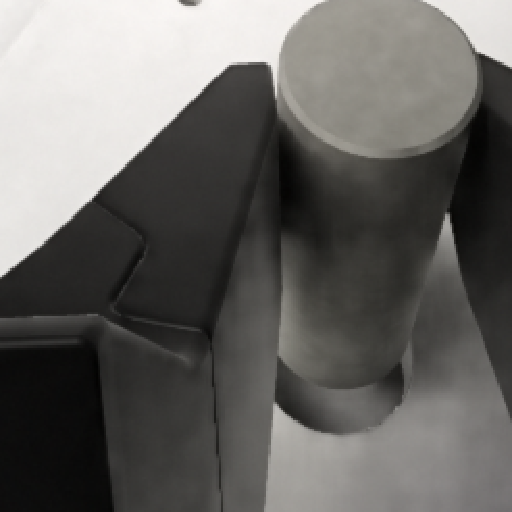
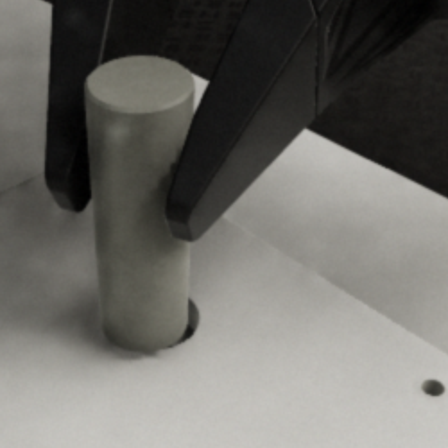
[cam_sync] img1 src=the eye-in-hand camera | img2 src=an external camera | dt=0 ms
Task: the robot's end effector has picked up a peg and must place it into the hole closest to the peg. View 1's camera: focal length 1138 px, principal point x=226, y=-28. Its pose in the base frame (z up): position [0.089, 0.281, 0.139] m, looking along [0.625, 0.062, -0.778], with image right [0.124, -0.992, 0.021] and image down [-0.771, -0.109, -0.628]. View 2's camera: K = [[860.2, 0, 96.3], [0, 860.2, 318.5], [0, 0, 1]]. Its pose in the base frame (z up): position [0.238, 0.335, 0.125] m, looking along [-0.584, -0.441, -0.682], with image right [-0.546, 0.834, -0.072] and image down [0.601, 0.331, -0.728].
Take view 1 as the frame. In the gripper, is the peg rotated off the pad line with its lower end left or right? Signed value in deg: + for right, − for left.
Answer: -2
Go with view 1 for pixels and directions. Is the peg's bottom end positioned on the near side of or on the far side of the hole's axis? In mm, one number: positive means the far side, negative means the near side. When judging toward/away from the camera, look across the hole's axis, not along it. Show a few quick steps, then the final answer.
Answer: View 1: lower end at x=338, y=319, hole at x=335, y=353
View 2: lower end at x=143, y=322, hole at x=152, y=317
Let g be the gap along the axis, d the offset away from view 1's camera, and s the offset to the right in view 1
s ≈ -0.6 mm
In view 1 it looks 3.6 mm out along the axis: 0.36 g + 0.93 d + 0.01 s = 3.6
In view 2 it looks -0.9 mm out along the axis: 0.73 g - 0.51 d + 0.46 s = -0.9
Solving: g = 1.5 mm, d = 3.3 mm
So: 3.3
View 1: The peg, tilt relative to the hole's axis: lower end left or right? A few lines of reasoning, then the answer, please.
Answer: Lower end at x=338, y=319
30 mm back along its center line: x=360, y=188
If it were straight, that would be at x=369, y=191
The difference has a component of 10.4 px left
At about 11.03 px/mm, that's 10.4 / 11.03 = 0.9 mm
Its top leans asin(0.9 / 30) = 2° that way, so its lower end points right
So: Right
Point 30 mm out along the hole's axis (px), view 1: x=366, y=232
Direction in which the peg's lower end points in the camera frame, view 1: [0.01, 0.64, 0.77]
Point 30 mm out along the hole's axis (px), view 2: x=147, y=184
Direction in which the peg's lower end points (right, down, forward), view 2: [0.05, 0.71, 0.70]
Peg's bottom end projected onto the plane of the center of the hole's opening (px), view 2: x=144, y=327
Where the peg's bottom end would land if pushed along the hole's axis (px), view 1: x=336, y=324
